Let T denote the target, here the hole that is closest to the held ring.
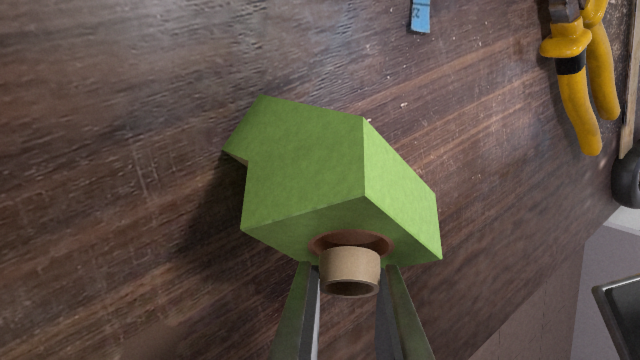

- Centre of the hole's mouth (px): (350, 247)
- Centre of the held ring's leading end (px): (349, 257)
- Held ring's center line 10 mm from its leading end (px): (349, 286)
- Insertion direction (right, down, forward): [0.03, -0.86, 0.52]
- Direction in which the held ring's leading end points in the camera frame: [0.04, -0.87, 0.49]
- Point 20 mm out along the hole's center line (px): (351, 306)
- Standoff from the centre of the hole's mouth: 0.0029 m
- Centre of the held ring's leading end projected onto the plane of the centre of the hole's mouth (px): (349, 249)
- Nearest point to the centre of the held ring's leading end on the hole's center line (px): (350, 255)

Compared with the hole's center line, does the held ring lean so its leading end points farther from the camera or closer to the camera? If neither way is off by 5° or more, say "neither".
neither
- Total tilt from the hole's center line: 2°
